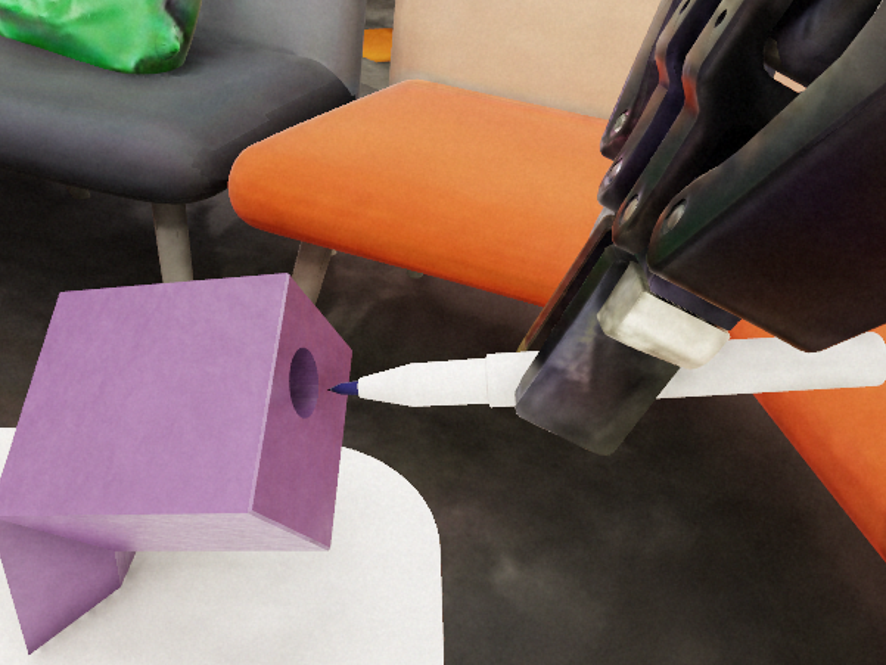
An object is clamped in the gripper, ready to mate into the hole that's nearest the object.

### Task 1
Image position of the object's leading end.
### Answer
[326, 389]

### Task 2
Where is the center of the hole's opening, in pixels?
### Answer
[304, 382]

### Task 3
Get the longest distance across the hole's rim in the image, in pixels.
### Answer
71

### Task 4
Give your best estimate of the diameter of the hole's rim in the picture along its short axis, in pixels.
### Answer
29

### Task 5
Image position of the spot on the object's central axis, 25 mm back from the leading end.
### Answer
[446, 382]

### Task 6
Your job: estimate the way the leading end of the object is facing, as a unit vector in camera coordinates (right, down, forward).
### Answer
[-0.99, 0.07, 0.10]

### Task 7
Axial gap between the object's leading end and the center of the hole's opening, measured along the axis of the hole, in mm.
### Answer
3.9 mm

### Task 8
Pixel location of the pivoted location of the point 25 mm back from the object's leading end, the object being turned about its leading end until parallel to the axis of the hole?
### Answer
[444, 384]

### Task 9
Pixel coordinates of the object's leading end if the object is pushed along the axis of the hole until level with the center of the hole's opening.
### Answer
[309, 390]

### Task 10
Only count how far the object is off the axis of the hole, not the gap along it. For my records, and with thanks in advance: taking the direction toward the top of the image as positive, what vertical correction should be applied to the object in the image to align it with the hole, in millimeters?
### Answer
+1.7 mm

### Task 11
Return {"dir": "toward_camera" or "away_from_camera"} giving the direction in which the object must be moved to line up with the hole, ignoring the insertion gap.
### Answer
{"dir": "toward_camera"}

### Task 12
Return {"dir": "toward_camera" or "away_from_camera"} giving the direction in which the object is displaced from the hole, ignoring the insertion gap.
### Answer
{"dir": "away_from_camera"}

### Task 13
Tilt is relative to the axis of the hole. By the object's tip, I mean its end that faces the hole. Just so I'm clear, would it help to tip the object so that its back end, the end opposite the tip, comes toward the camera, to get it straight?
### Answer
Yes

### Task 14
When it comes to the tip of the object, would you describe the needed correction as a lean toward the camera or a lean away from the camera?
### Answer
Away

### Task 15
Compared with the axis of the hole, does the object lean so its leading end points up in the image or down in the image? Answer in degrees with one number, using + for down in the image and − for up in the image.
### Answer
0
